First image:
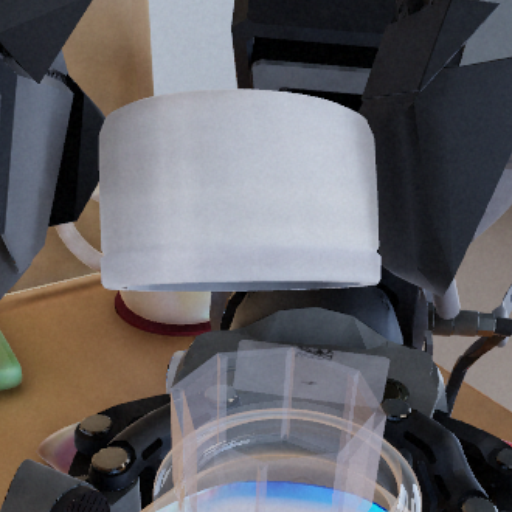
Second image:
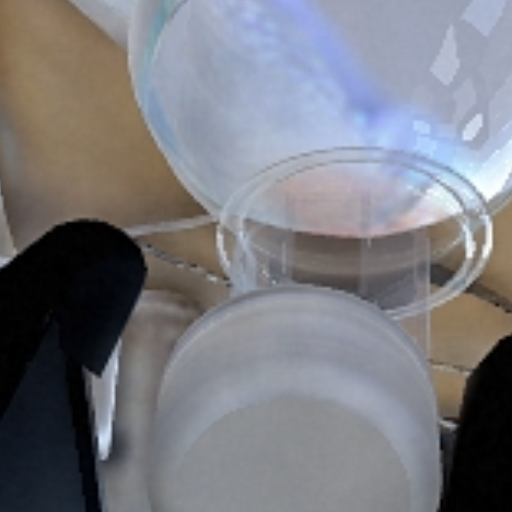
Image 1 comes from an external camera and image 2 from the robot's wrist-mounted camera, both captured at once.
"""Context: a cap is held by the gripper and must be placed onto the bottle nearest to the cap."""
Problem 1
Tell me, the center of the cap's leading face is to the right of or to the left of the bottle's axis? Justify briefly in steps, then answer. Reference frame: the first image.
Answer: Leading end at (244, 286), bottle at (277, 402)
Gap along the axis ≈ 11.6 mm
Pushed straight on, it lands at (241, 375)
Its miss has a component of 37.5 px left
Scale that way ≈ 8.72 px/mm
Offset = 37.5 / 8.72 = 4.3 mm
So: left
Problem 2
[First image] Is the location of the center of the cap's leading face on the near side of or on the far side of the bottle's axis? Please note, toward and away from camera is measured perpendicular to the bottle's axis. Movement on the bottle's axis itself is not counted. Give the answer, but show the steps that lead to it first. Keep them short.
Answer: The first image: leading end at (244, 286), bottle at (277, 402)
The second image: leading end at (297, 407), bottle at (330, 346)
Let g be the gap along the axis, d the offset away from the first image's camera, and s the offset to the right in the first image
s ≈ -4.3 mm
In the first image it looks 12.4 mm out along the axis: 0.82 g + 0.57 d + 0.02 s = 12.4
In the second image it looks 6.7 mm out along the axis: 0.84 g - 0.53 d + 0.1 s = 6.7
Solving: g = 11.7 mm, d = 5.1 mm
So: far side
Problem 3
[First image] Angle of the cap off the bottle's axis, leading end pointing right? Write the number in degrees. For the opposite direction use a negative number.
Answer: 4
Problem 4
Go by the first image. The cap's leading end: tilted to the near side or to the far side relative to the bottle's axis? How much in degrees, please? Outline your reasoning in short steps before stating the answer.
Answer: If it were straight, the cap would be seen about 63° from end-on
It's seen about 92° from end-on
Its rear end leans 92 - 63 = 29° to the far side, so its leading end points to the near side
So: near side, 29°
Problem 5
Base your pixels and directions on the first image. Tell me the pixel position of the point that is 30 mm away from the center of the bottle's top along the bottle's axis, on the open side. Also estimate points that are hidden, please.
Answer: (294, 135)
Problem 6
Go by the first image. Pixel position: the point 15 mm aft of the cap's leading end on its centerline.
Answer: (239, 146)
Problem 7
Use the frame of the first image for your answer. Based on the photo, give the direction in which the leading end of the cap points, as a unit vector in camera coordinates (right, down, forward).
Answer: [0.02, 0.99, 0.10]
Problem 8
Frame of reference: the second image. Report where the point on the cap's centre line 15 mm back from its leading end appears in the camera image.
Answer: (293, 485)
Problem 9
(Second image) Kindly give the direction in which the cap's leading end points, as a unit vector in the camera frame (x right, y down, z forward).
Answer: [0.04, -0.55, 0.84]
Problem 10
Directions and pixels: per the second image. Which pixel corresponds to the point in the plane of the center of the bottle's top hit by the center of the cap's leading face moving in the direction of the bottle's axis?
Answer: (301, 318)
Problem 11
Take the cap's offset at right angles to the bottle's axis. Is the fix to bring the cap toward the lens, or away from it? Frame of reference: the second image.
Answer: Away from the lens, 5.7 mm.
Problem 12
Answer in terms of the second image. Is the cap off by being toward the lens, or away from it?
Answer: Toward the lens, 5.7 mm.
